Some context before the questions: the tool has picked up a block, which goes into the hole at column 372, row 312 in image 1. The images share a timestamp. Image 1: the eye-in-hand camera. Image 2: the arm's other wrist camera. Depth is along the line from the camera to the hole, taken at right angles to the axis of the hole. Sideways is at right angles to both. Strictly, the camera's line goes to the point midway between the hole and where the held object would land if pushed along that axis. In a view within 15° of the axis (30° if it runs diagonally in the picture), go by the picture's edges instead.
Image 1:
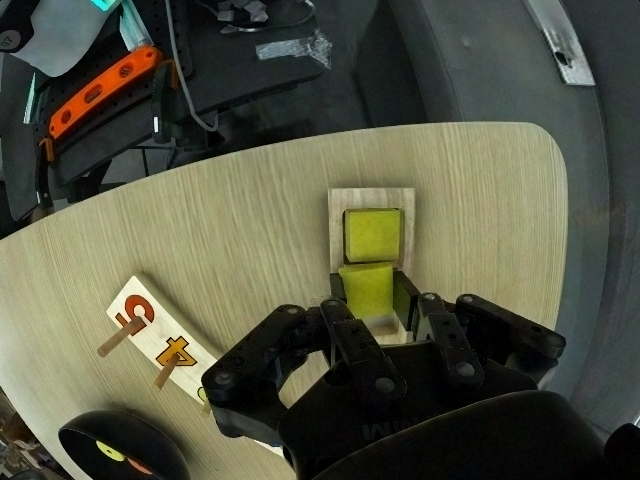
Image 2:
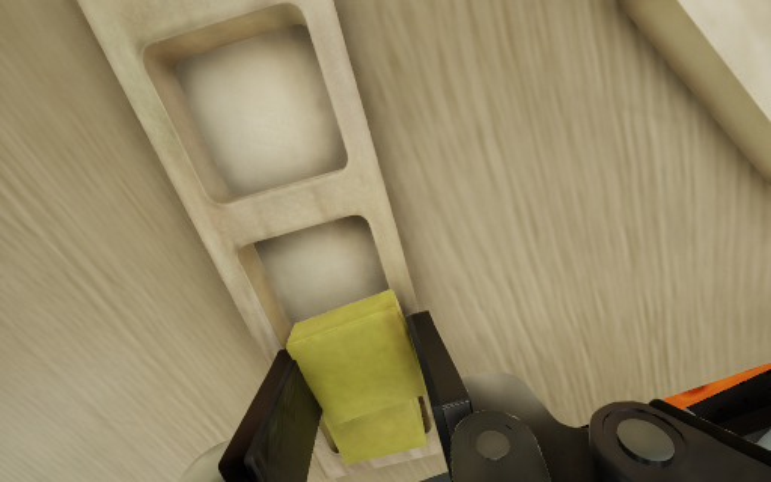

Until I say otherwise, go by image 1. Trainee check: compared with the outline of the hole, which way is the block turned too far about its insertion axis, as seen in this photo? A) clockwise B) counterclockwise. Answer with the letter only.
B
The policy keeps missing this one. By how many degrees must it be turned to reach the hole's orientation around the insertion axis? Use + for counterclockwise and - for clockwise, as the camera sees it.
-4.9°
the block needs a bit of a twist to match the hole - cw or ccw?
cw
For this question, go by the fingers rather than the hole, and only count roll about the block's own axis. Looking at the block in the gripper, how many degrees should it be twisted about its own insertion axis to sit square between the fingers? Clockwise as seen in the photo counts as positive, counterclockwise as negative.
5.4°
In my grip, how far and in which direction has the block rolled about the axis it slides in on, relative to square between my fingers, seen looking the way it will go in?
5.4° counterclockwise
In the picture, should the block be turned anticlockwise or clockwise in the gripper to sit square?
clockwise
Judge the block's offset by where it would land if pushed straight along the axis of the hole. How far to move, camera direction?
21.5 mm away from the camera.
